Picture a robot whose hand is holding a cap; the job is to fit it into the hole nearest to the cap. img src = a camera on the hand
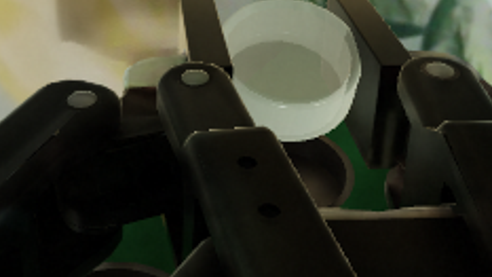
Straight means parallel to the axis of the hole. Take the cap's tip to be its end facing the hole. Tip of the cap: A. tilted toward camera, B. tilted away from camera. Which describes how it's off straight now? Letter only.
B
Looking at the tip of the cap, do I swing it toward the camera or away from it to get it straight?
Toward
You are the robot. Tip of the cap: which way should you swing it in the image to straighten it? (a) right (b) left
a
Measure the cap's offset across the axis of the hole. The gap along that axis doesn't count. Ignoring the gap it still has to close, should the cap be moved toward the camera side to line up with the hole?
No
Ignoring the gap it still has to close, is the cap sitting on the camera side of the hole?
Yes
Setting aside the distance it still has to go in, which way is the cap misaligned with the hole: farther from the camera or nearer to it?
Nearer
